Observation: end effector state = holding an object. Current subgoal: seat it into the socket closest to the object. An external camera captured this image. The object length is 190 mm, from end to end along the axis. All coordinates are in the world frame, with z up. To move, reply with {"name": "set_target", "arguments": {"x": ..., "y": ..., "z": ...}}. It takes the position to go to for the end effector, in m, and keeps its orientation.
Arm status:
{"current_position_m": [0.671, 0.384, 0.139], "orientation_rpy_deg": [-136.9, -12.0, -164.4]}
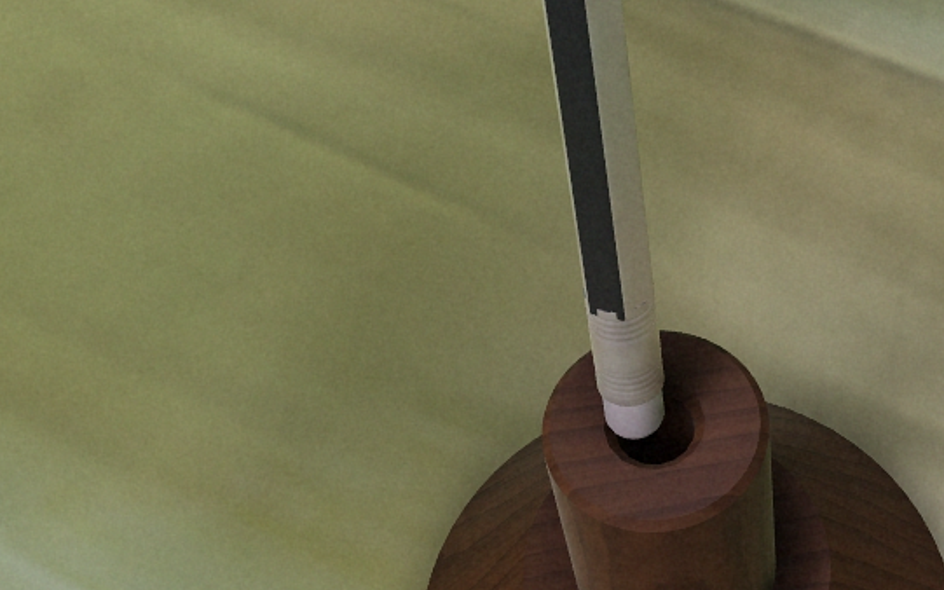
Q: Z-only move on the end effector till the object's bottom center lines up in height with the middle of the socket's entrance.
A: {"name": "set_target", "arguments": {"x": 0.671, "y": 0.384, "z": 0.137}}
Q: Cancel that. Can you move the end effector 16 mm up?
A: {"name": "set_target", "arguments": {"x": 0.671, "y": 0.384, "z": 0.155}}
